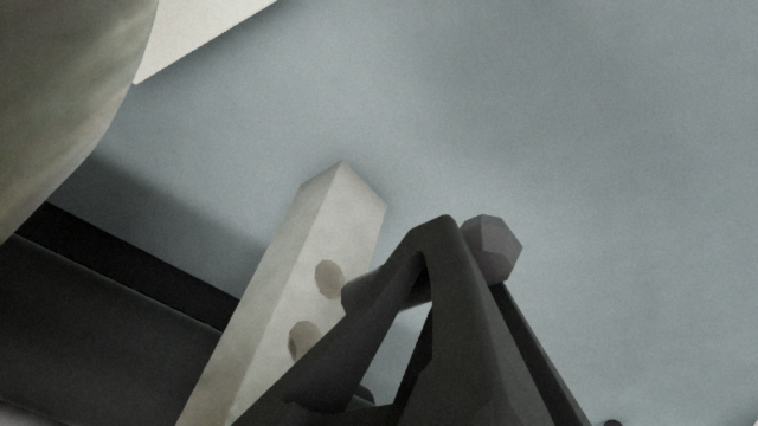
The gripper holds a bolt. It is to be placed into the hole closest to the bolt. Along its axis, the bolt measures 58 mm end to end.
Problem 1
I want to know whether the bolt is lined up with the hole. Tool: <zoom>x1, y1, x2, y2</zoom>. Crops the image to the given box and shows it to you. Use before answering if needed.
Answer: <zoom>260, 126, 560, 426</zoom>
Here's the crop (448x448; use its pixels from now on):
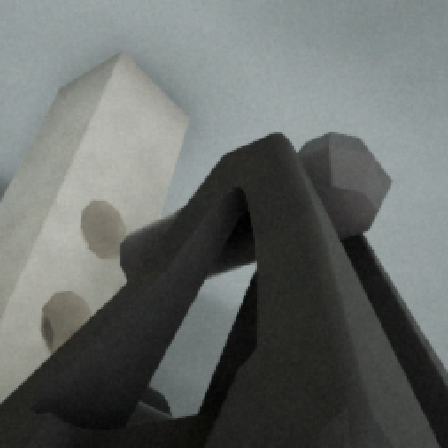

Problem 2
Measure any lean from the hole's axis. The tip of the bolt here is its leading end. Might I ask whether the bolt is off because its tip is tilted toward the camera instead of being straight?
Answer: Yes

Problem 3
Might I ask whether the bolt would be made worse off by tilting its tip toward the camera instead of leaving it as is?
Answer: Yes

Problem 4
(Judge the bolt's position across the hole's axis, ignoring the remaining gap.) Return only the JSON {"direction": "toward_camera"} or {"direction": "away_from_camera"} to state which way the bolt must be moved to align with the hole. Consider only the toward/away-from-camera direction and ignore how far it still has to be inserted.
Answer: {"direction": "away_from_camera"}

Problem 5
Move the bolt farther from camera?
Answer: Yes

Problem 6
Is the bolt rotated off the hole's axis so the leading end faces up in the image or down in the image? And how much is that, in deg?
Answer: down, 3.4°

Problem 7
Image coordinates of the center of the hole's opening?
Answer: [68, 325]

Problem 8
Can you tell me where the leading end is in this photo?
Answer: [144, 264]

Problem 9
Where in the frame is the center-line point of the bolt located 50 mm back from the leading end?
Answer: [342, 183]

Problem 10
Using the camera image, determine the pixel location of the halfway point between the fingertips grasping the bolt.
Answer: [284, 178]

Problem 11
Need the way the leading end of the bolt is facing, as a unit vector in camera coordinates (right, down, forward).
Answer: [-0.75, 0.40, 0.52]

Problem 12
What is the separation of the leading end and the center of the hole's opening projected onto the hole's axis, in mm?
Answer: 31.2 mm

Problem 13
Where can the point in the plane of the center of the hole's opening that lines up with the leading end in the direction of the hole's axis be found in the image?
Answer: [56, 293]
